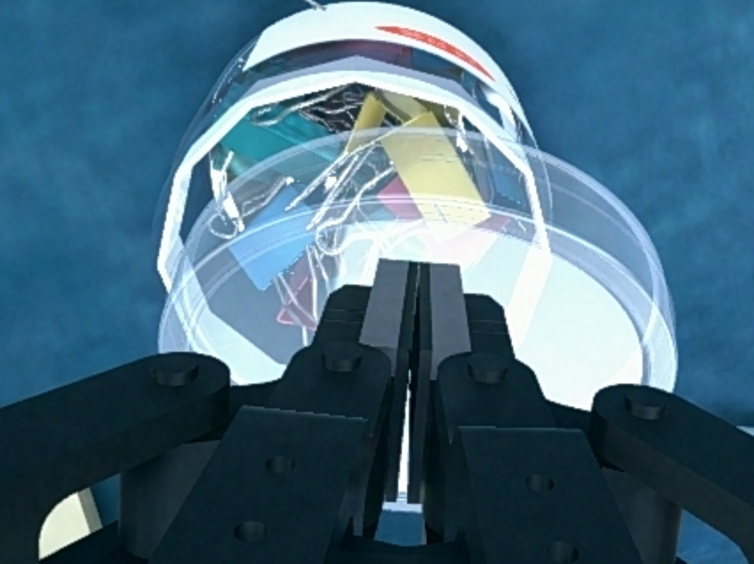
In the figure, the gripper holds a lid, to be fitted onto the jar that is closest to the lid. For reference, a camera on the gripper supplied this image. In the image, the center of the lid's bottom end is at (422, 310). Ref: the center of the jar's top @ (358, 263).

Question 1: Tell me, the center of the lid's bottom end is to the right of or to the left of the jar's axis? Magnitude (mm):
15 mm right
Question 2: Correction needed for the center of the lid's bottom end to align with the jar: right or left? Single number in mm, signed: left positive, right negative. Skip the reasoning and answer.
15
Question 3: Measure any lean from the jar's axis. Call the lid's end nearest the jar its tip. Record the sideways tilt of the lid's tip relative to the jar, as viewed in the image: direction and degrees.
Right, 5°
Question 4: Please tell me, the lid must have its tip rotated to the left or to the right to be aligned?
To the left.
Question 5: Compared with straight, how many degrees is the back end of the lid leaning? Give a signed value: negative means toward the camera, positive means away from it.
+18°
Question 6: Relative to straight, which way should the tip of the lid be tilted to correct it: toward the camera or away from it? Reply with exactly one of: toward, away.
away
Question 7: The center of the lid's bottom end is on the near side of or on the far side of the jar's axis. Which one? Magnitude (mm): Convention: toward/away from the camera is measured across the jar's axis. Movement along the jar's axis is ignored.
2 mm to the near side
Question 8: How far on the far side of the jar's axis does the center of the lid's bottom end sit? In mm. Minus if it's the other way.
-2
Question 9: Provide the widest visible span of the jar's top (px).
385
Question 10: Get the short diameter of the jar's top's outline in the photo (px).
337
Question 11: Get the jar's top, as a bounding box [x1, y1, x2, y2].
[163, 80, 547, 419]
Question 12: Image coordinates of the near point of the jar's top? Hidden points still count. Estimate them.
(356, 76)
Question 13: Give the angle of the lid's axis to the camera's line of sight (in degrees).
50
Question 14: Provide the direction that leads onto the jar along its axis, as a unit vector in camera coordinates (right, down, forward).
[-0.07, -0.36, 0.93]
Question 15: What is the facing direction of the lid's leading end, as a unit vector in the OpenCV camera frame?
[0.02, -0.64, 0.77]
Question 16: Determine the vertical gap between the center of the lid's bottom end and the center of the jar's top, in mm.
24
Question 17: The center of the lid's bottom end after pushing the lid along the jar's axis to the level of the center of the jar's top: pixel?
(419, 255)
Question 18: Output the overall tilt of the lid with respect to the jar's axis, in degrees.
19
